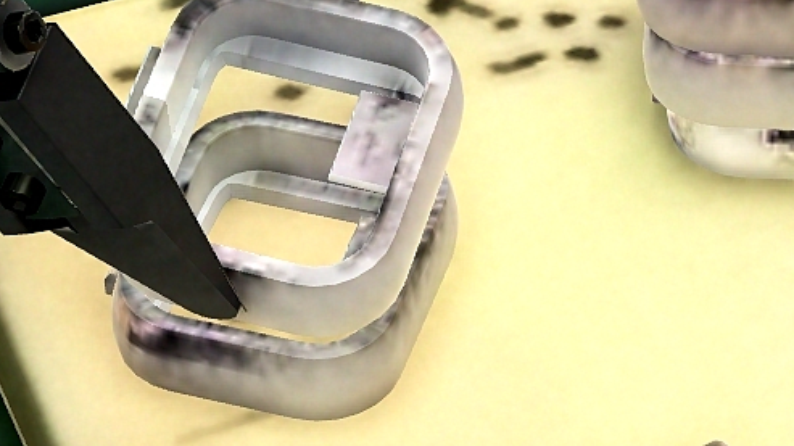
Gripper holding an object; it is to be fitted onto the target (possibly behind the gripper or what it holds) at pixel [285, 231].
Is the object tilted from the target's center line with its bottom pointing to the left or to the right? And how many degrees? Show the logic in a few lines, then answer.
Bottom at (286, 174)
10 mm back along its center line: (282, 134)
If it were straight, that would be at (283, 122)
The difference has a component of 2.0 px to the left
At about 7.28 px/mm, that's 2.0 / 7.28 = 0.3 mm
Its back end leans asin(0.3 / 10) = 2° that way, so its bottom points to the right
=> Right, 2°

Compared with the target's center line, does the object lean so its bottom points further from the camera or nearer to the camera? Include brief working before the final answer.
If it were straight, the object would be seen about 47° from end-on
It's seen about 34° from end-on
Its back end leans 47 - 34 = 13° nearer to the camera, so its bottom points further from the camera
=> Further

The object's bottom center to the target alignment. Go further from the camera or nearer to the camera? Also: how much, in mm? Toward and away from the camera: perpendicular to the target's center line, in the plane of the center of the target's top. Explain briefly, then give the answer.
Bottom at (286, 174), target at (285, 231)
Gap along the axis ≈ 17.6 mm
Pushed straight on, it lands at (291, 264)
Its miss has a component of 33.6 px nearer to the camera
Scale that way ≈ 4.89 px/mm
Offset = 33.6 / 4.89 = 6.9 mm
=> Further, 6.9 mm
